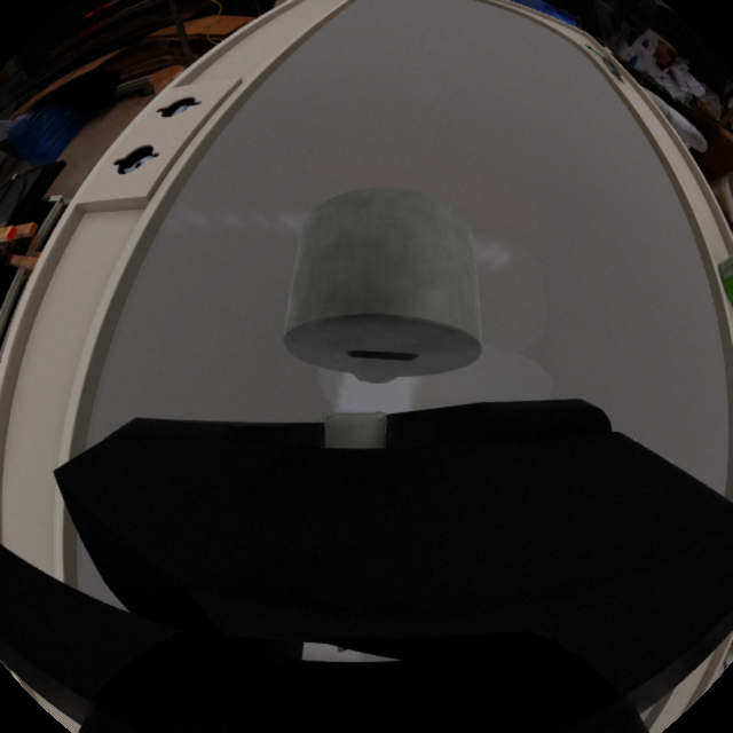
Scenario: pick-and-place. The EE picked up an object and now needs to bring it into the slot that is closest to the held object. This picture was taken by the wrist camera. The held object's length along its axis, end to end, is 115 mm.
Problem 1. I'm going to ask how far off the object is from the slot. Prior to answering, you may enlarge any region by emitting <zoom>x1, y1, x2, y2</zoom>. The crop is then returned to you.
<zoom>210, 300, 440, 530</zoom>
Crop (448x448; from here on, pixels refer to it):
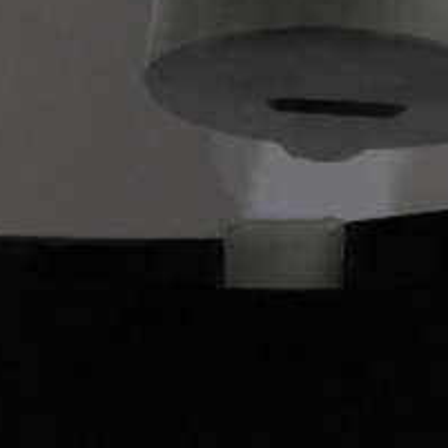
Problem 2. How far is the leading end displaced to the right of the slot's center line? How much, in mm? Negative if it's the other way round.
-8.6
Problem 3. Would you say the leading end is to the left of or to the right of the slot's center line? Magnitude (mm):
left, 8.6 mm
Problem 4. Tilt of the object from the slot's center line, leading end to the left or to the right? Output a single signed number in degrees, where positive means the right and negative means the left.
-3
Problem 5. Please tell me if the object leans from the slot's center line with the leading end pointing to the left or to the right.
left
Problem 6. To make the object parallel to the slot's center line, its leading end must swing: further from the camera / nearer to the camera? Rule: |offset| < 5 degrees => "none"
further
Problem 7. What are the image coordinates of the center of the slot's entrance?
x=336, y=107
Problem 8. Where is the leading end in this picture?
x=281, y=216
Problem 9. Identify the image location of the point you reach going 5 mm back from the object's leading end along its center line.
x=281, y=244
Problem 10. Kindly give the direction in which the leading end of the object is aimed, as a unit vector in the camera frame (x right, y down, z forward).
[0.00, -1.00, 0.05]
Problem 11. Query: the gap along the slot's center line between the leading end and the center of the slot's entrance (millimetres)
20.4 mm
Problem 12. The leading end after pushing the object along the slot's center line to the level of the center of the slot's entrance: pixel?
x=288, y=104
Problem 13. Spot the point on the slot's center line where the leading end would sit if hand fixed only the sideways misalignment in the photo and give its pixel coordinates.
x=330, y=219
